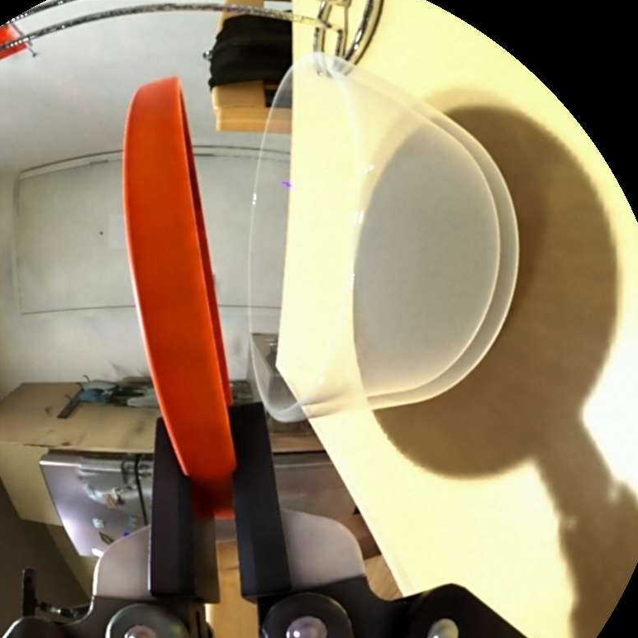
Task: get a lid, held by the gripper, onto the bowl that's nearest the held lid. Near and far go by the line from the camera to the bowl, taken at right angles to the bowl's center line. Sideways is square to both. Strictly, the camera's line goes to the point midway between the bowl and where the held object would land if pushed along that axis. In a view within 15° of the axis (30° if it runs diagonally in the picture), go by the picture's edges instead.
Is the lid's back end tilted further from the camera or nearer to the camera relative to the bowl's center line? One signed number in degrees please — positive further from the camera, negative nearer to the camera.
+1
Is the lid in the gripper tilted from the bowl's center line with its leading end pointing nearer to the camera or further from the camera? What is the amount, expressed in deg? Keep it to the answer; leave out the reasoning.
1° nearer
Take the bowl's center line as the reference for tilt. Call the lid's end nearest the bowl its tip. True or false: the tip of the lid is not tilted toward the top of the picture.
False
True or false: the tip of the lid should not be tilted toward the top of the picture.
True
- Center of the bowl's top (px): [273, 233]
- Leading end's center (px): [214, 296]
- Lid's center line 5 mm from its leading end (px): [201, 298]
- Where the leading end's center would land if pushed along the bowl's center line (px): [274, 298]
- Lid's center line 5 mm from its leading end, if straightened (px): [201, 295]
